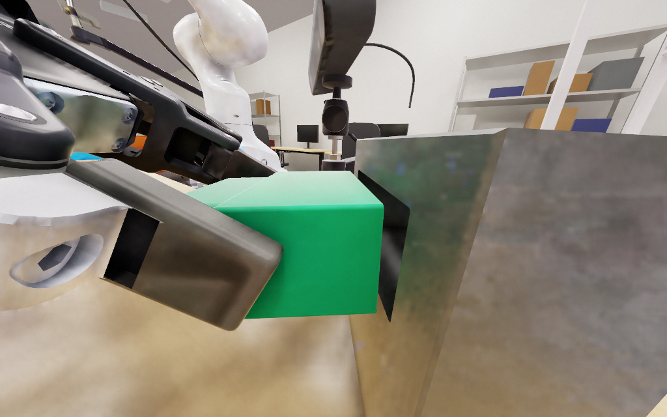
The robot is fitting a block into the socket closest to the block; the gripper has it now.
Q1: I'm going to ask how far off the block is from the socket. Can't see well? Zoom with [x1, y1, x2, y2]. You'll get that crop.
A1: [160, 97, 480, 417]
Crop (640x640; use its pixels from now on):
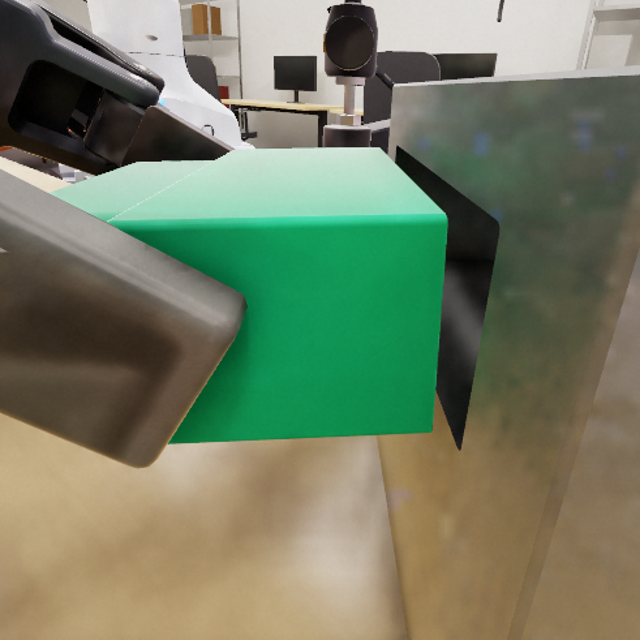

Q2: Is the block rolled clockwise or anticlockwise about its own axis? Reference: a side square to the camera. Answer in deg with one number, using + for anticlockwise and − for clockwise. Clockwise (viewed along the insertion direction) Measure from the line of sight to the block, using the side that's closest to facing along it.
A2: -21

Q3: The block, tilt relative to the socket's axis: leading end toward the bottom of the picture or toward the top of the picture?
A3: up

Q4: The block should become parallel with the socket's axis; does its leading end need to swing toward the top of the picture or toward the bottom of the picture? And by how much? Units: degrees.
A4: 3° down

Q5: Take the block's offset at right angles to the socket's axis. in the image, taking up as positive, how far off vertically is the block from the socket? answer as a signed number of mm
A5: +0.8 mm

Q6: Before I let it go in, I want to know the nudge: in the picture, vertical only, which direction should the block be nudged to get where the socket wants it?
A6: Down

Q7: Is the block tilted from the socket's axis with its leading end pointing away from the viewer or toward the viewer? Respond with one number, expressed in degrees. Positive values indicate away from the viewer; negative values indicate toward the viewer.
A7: -2

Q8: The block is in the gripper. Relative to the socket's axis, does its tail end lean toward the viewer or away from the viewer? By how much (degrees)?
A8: 2° away

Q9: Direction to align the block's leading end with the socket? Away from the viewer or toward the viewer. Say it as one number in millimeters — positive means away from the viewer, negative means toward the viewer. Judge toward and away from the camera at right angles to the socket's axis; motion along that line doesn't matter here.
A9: +0.1

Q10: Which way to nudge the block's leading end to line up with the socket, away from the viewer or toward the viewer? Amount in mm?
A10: 0.1 mm away

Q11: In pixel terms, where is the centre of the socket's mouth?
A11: (418,249)

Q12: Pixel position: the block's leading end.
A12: (397,245)

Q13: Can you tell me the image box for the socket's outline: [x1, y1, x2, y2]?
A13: [386, 144, 501, 454]

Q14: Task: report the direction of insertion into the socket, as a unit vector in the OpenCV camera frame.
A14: [1.00, 0.02, 0.07]

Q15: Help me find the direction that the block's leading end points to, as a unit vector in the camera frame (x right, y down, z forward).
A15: [1.00, -0.02, 0.04]

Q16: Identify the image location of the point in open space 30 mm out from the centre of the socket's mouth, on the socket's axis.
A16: (265,246)

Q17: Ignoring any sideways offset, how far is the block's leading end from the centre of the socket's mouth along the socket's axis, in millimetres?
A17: 4.2 mm

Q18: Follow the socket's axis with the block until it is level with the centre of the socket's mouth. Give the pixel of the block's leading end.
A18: (418,245)

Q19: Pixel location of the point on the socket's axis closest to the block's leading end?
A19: (397,249)

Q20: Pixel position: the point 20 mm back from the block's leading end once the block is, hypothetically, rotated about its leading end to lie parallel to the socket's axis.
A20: (295,243)
